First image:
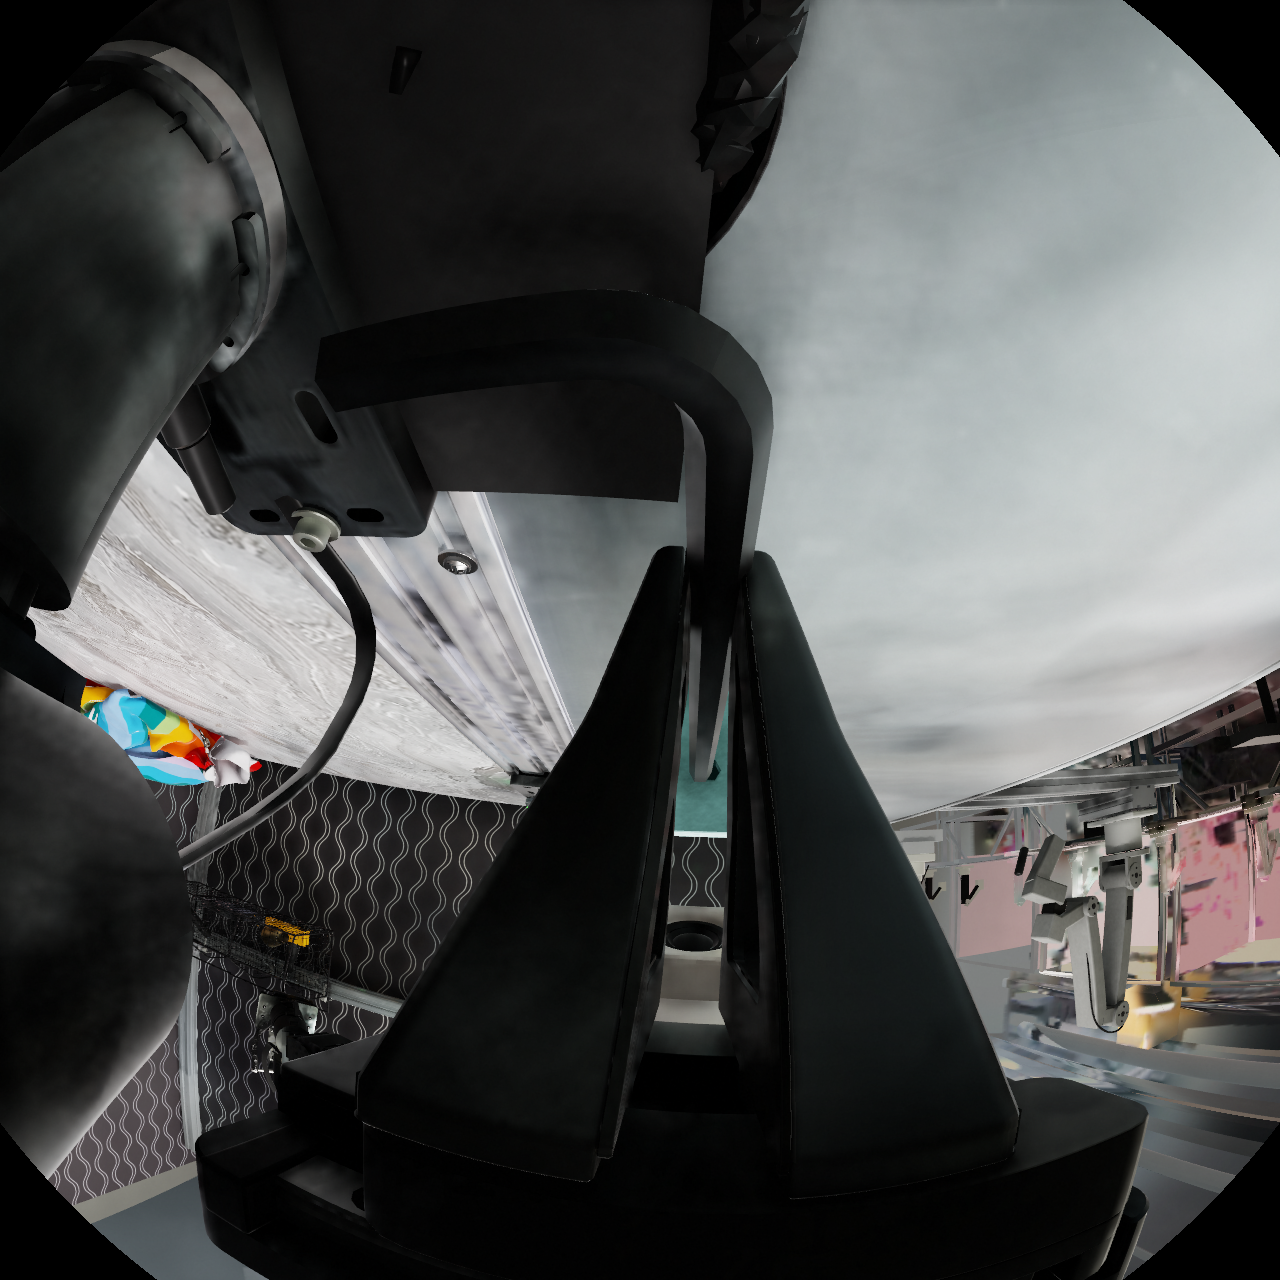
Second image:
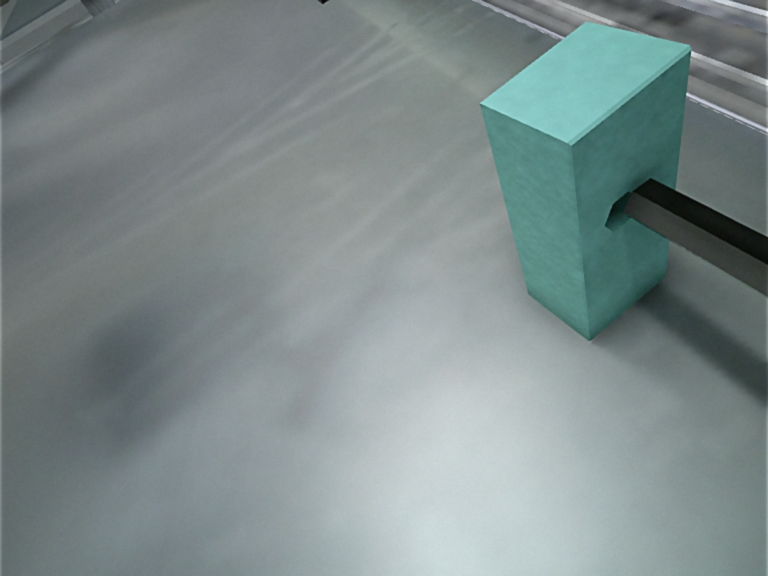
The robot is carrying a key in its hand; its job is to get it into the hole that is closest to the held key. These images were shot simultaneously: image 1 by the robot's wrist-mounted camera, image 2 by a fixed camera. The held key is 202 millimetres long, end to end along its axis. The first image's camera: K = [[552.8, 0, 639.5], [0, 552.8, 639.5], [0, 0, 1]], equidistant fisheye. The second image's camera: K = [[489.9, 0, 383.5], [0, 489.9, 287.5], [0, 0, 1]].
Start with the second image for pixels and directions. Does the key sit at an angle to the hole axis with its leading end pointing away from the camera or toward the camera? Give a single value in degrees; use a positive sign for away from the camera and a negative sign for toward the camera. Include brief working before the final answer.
If it were straight, the key would be seen about 64° from end-on
It's seen about 62° from end-on
Its tail end leans 64 - 62 = 2° toward the camera, so its leading end points away from the camera
So: 2

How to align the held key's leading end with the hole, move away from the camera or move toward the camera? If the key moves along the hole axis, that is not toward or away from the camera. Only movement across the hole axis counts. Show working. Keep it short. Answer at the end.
Leading end at (641, 198), hole at (622, 211)
Gap along the axis ≈ 1.4 mm
Pushed straight in, it lands at (635, 195)
Its miss has a component of 2.2 px away from the camera
Scale that way ≈ 2.31 px/mm
Offset = 2.2 / 2.31 = 1.0 mm
So: Toward

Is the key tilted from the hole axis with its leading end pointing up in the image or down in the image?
Up

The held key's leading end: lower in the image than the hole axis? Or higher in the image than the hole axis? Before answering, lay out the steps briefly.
Leading end at (641, 198), hole at (622, 211)
Gap along the axis ≈ 1.4 mm
Pushed straight in, it lands at (635, 195)
Its miss has a component of 19.8 px up in the image
Scale that way ≈ 5.32 px/mm
Offset = 19.8 / 5.32 = 3.7 mm
So: Higher
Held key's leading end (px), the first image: (700, 772)
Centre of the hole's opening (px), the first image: (709, 770)
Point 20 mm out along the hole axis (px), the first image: (707, 759)
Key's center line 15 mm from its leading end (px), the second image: (709, 236)
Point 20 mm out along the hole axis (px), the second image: (717, 261)
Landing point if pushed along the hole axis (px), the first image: (700, 773)

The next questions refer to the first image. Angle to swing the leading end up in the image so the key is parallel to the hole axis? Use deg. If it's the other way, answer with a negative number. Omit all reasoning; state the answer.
-1
